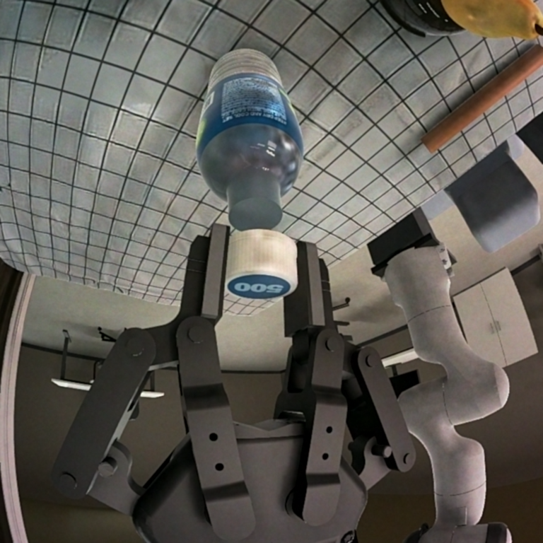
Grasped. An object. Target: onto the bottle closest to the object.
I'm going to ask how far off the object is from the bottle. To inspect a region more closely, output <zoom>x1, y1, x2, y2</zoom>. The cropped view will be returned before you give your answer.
<zoom>190, 160, 320, 290</zoom>
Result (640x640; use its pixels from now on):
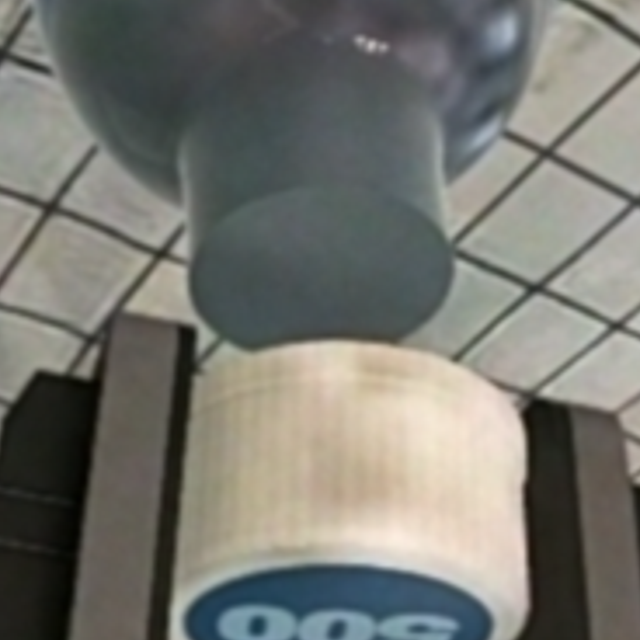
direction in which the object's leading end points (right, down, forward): [-0.01, -0.90, 0.44]
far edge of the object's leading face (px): [348, 529]
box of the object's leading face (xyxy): [157, 340, 523, 529]
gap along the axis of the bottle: 18.6 mm
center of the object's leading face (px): [340, 445]
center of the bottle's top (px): [321, 280]
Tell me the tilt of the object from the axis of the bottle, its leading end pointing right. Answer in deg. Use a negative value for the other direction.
5
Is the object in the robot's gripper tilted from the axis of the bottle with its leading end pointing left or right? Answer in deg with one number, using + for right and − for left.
5
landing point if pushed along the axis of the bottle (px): [324, 282]
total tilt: 6°
